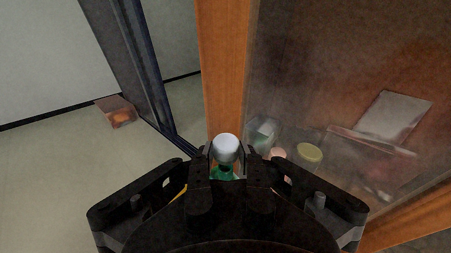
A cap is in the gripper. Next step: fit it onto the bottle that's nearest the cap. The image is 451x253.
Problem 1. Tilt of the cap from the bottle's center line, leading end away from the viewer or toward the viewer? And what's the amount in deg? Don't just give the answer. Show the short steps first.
Leading end at (225, 154)
20 mm back along its center line: (225, 143)
If it were straight, that would be at (226, 142)
The difference has a component of 1.3 px toward the viewer
At about 0.62 px/mm, that's 1.3 / 0.62 = 2.1 mm
Its tail end leans asin(2.1 / 20) = 6° that way, so its leading end points away from the viewer
Answer: 6° away

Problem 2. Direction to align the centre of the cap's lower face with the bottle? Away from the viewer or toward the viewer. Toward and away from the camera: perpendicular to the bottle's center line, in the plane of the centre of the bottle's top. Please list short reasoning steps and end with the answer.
Leading end at (225, 154), bottle at (225, 166)
Gap along the axis ≈ 35.9 mm
Pushed straight on, it lands at (225, 171)
Its miss has a component of 4.9 px toward the viewer
Scale that way ≈ 0.61 px/mm
Offset = 4.9 / 0.61 = 8.0 mm
Answer: away
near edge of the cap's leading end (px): (225, 165)
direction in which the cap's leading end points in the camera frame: [0.00, 0.72, 0.69]
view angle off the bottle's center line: 36°
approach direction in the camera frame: [0.00, 0.79, 0.61]
